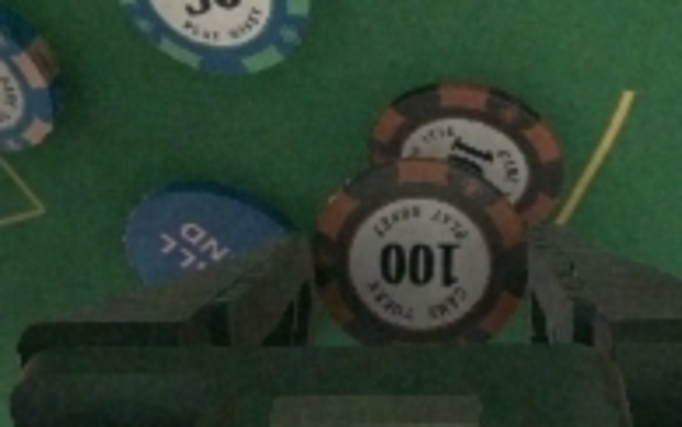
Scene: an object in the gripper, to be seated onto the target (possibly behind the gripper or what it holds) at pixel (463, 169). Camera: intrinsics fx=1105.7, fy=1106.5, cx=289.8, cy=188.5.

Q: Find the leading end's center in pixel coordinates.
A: [419, 258]
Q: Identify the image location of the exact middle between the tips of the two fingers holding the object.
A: [419, 256]
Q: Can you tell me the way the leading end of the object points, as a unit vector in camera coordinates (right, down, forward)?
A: [0.14, -0.30, 0.94]
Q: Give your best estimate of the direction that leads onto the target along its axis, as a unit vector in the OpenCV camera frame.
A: [0.30, -0.66, 0.69]
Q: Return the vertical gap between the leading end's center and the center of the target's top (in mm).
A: 26.1 mm
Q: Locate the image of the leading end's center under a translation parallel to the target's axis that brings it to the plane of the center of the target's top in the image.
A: [447, 167]
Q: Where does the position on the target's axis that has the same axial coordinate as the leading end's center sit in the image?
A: [436, 260]
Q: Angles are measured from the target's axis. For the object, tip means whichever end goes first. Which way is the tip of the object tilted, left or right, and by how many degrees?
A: Left, 5 degrees
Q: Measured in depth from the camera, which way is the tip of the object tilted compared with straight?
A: Away from the camera
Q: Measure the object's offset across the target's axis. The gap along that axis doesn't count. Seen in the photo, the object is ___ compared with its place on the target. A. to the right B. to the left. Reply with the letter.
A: B
